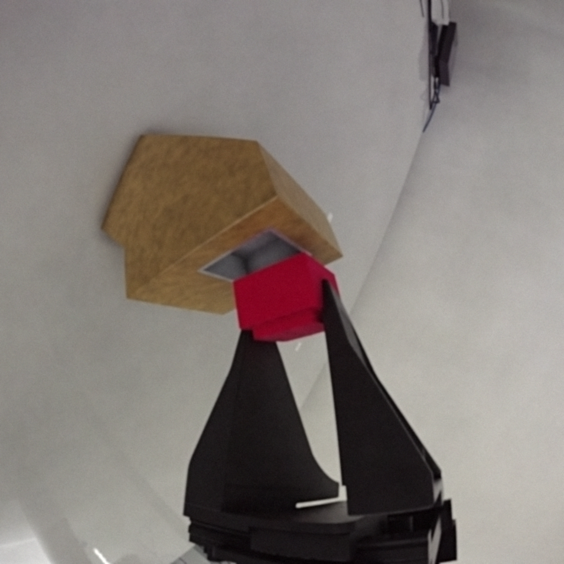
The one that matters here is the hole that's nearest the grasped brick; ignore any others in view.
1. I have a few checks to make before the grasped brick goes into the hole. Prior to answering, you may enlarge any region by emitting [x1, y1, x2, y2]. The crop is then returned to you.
[160, 130, 390, 360]
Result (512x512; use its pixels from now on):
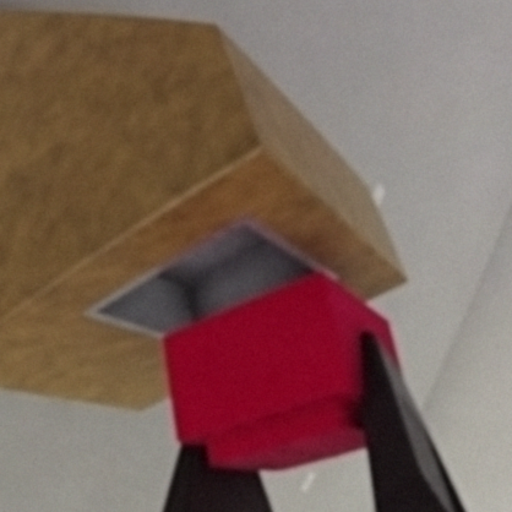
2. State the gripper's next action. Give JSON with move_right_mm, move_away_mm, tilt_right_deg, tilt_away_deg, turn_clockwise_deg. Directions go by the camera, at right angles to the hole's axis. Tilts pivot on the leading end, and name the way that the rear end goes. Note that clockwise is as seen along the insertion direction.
{"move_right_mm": -9.8, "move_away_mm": -1.9, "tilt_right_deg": 6, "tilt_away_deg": -1, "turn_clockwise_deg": 0}
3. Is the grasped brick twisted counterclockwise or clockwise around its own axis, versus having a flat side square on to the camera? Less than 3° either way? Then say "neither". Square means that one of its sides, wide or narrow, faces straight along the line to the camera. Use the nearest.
counterclockwise
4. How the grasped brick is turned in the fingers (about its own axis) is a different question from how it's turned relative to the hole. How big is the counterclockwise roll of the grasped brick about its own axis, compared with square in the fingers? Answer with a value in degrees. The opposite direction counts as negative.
0.4
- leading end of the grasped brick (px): (282, 327)
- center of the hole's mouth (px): (217, 294)
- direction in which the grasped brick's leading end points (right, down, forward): [-0.18, -0.92, 0.34]
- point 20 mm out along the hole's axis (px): (245, 392)
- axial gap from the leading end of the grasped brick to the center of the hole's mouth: 10 mm
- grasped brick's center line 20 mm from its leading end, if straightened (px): (314, 428)
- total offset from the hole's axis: 10 mm
